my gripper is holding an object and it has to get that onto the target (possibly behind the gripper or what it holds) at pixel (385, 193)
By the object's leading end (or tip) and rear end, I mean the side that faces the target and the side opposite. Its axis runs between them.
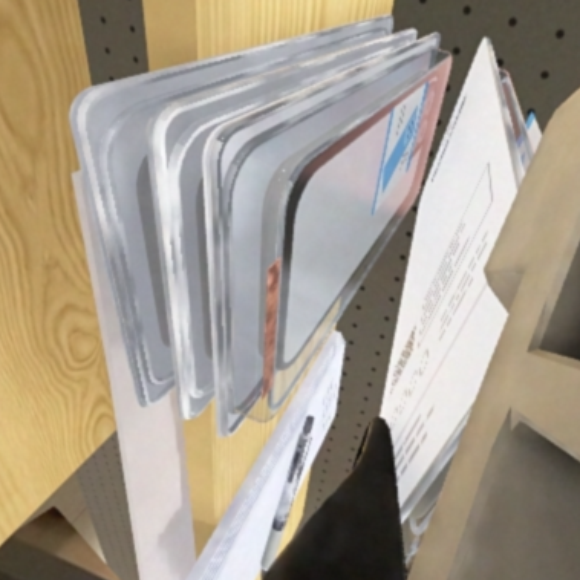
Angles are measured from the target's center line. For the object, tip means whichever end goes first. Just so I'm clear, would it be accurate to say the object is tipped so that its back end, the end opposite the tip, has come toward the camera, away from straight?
No

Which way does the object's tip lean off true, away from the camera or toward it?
Toward

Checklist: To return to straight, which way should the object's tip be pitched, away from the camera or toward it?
The tip should be pitched 12° away from the camera.

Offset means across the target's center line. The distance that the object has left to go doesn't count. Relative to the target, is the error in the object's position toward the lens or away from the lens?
Toward the lens

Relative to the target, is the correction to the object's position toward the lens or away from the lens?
Away from the lens

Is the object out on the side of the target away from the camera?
No
